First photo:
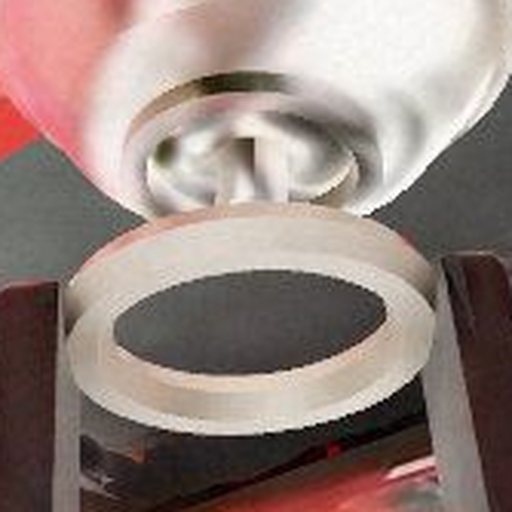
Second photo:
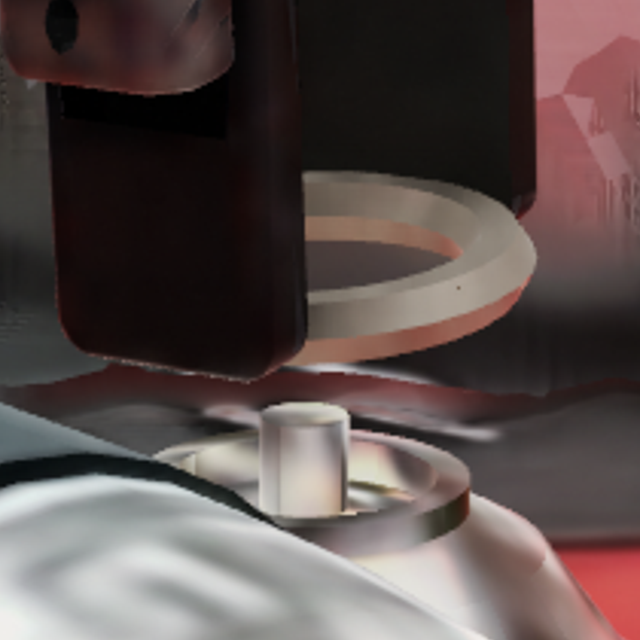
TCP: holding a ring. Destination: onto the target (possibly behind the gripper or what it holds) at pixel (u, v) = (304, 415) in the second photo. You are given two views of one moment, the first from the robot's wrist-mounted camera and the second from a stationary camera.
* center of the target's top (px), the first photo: (252, 218)
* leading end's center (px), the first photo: (248, 305)
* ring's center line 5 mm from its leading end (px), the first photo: (251, 347)
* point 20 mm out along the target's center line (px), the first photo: (252, 381)
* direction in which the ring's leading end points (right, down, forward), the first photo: [-0.06, -0.76, 0.65]
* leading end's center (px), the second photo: (306, 295)
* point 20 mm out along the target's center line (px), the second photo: (305, 198)
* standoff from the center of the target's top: 0.0111 m
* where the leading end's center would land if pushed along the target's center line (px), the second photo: (305, 414)
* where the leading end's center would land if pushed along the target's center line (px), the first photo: (248, 218)
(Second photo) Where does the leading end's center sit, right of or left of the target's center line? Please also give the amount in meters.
right, 0.0001 m
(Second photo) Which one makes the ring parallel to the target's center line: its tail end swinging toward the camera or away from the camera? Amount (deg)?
away, 3 degrees
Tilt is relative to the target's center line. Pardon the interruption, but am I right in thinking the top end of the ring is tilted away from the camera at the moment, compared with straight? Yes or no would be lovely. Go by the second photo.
No
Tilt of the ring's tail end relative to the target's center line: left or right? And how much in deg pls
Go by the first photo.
right, 4 degrees
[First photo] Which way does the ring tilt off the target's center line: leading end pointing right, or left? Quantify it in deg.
left, 4 degrees
